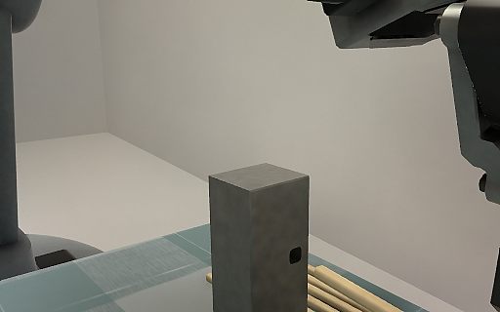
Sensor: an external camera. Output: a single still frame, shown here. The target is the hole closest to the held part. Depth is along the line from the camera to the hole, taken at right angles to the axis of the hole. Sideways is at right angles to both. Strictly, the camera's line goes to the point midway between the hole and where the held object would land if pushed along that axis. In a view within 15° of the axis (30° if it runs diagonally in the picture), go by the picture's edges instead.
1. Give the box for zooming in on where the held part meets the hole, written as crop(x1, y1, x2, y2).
crop(260, 202, 370, 312)
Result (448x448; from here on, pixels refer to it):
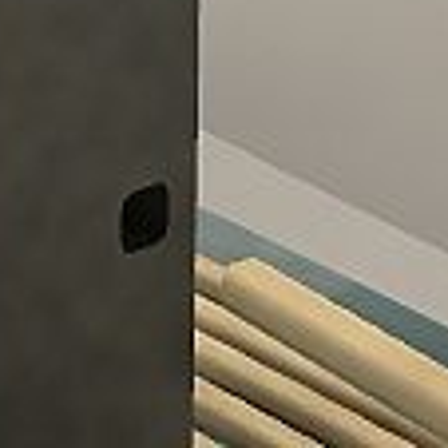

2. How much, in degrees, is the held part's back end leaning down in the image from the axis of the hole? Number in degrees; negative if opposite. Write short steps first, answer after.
Leading end at [236, 281]
20 mm back along its center line: [369, 359]
If it were straight, that would be at [374, 348]
The difference has a component of 12.4 px down in the image
At about 9.61 px/mm, that's 12.4 / 9.61 = 1.3 mm
Its back end leans asin(1.3 / 20) = 4° that way, so its leading end points up in the image
Final answer: 4
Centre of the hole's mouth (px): [144, 218]
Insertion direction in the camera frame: [-0.62, -0.18, 0.76]
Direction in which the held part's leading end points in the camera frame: [-0.59, -0.24, 0.77]
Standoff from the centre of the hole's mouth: 17.6 mm
